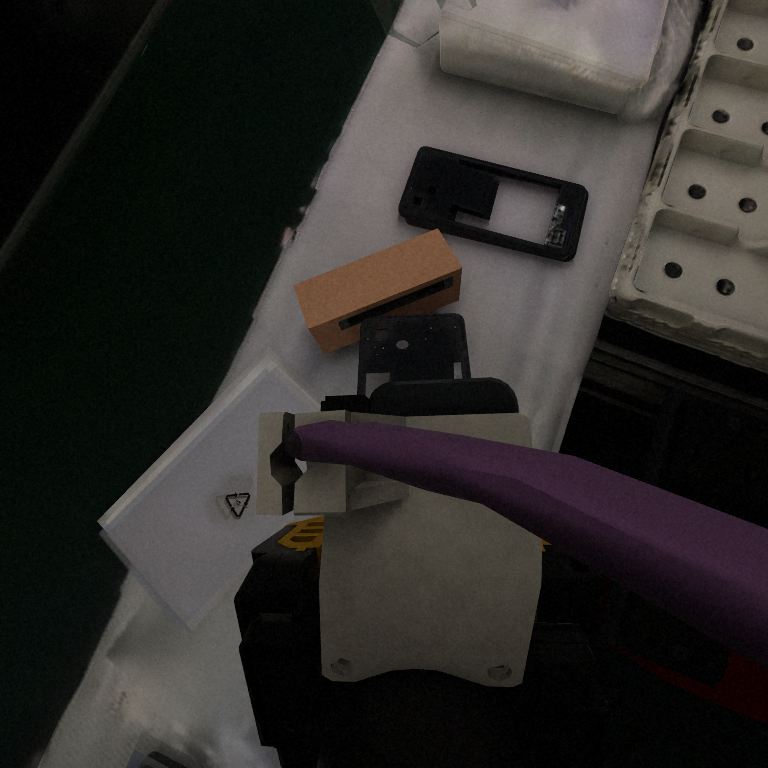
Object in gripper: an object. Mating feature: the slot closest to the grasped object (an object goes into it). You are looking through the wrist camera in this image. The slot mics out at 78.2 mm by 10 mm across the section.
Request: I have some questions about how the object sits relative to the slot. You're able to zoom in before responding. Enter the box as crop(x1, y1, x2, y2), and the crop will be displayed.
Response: crop(280, 240, 510, 470)
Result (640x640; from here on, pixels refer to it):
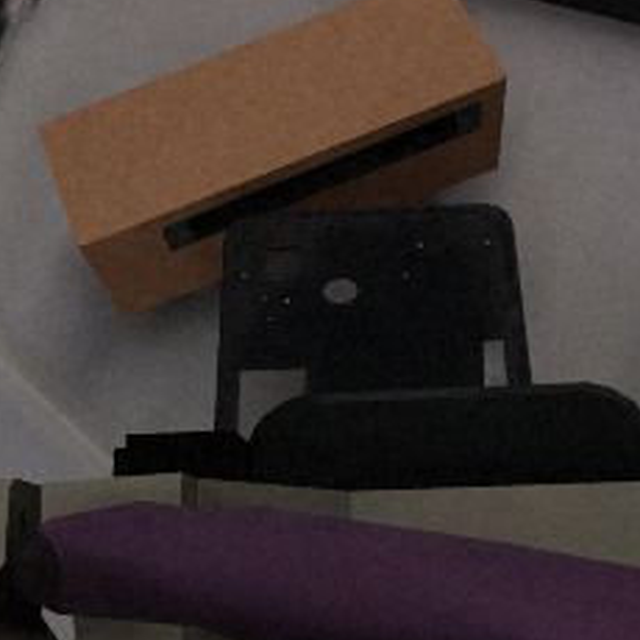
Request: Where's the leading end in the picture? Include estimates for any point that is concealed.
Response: (366, 214)
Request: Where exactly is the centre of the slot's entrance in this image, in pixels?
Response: (324, 177)
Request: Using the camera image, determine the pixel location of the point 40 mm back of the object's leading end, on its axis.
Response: (370, 344)
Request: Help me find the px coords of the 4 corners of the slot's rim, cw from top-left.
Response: (186, 220), (457, 112), (457, 136), (194, 240)
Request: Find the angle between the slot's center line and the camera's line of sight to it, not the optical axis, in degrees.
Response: 55 degrees
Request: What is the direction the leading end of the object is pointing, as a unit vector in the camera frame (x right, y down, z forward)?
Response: [0.01, -0.89, 0.46]
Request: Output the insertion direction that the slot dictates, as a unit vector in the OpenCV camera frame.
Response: [-0.35, -0.84, 0.42]
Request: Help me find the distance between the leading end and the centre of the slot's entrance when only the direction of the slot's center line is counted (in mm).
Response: 16 mm
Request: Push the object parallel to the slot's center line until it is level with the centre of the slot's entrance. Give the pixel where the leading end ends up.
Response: (343, 170)
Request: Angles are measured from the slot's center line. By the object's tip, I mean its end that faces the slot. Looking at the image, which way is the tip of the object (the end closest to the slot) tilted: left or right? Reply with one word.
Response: right
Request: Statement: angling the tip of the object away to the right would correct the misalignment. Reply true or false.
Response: false
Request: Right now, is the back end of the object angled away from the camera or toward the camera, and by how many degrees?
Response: Toward the camera, 8 degrees
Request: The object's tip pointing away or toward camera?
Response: away
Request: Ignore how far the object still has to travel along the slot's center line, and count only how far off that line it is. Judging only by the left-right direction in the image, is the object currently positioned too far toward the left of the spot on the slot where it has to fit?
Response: No
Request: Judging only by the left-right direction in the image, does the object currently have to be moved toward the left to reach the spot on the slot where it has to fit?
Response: Yes
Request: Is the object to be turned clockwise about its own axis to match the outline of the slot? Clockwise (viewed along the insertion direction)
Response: no
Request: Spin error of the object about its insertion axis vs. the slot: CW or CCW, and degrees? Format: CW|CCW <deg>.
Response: CW 3
